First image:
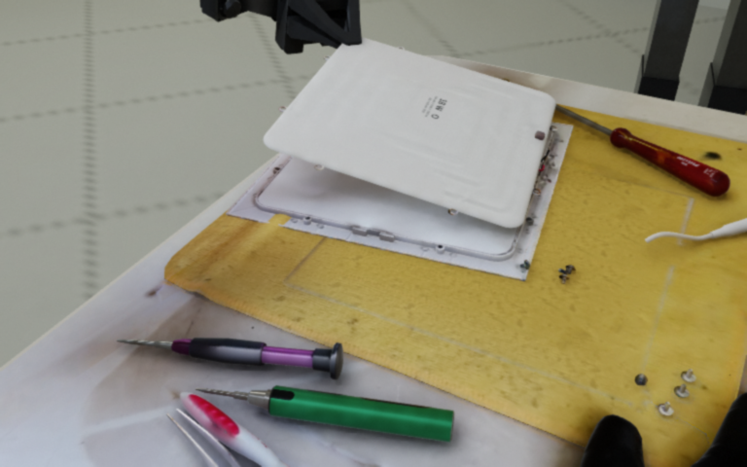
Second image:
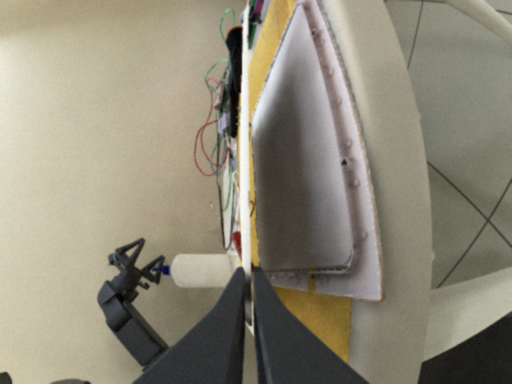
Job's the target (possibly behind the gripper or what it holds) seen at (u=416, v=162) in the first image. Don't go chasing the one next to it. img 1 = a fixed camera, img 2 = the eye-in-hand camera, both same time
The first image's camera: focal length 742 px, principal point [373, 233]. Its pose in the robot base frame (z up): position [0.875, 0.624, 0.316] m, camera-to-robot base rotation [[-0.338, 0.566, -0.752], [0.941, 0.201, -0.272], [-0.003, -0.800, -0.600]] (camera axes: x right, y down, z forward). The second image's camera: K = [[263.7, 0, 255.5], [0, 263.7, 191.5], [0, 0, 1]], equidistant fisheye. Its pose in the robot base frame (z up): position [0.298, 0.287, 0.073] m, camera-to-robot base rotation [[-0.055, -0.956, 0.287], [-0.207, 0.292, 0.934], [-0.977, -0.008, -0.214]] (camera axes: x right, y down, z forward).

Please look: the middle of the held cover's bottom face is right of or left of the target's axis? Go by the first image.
right
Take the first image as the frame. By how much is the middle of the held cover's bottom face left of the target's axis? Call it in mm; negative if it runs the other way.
-3.7
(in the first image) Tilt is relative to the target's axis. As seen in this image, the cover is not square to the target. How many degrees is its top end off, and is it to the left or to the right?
9 degrees, to the right
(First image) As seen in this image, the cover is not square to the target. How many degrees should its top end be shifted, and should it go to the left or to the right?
9 degrees, to the left
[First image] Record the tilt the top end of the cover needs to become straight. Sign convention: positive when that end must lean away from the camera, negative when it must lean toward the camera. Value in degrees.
5°
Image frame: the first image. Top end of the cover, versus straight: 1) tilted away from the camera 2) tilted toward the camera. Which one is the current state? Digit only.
2
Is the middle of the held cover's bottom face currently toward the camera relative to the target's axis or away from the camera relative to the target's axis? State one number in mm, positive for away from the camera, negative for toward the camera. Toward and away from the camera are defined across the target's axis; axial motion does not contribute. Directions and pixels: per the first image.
21.1
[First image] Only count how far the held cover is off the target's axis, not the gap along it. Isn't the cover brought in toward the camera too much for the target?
No
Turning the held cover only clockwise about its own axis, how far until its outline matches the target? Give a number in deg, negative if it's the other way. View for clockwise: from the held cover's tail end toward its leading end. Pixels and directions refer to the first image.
1
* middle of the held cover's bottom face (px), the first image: [423, 120]
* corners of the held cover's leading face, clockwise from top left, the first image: [346, 30], [567, 98], [527, 241], [246, 146]
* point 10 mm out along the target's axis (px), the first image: [417, 151]
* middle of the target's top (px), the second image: [277, 158]
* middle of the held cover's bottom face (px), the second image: [248, 180]
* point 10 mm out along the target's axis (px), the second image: [265, 157]
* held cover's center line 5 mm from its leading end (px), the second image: [242, 180]
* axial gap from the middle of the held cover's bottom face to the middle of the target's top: 26.5 mm
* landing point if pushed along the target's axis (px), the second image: [279, 180]
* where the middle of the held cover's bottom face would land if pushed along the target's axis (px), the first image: [421, 148]
